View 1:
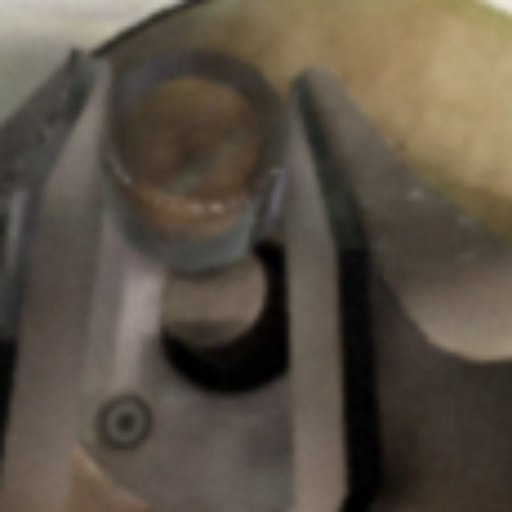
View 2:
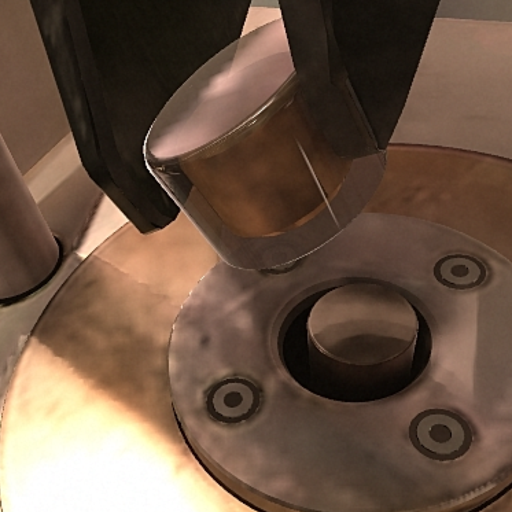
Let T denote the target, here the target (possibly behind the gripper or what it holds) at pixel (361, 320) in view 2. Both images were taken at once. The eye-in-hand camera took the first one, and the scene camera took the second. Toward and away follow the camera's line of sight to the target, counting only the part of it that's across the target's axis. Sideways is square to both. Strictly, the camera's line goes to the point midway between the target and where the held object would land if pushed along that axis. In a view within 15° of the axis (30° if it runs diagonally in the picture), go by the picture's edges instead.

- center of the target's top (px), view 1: [210, 292]
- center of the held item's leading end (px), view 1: [190, 187]
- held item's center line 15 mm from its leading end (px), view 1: [191, 134]
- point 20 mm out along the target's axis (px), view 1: [155, 246]
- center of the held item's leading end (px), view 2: [296, 199]
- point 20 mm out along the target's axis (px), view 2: [366, 227]
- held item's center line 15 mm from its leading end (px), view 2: [234, 101]
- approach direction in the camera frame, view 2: [0.15, 0.58, 0.80]
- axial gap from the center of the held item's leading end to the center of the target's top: 28.0 mm
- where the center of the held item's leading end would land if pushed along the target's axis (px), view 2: [306, 337]
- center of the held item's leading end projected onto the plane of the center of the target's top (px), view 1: [263, 258]
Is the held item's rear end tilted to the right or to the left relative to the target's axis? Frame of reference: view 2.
left
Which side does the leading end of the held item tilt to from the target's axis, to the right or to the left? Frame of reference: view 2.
right
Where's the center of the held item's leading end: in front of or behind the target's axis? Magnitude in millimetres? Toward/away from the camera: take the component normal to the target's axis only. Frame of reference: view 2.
in front, 3.4 mm
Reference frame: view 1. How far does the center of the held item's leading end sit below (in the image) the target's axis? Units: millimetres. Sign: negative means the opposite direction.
-9.3
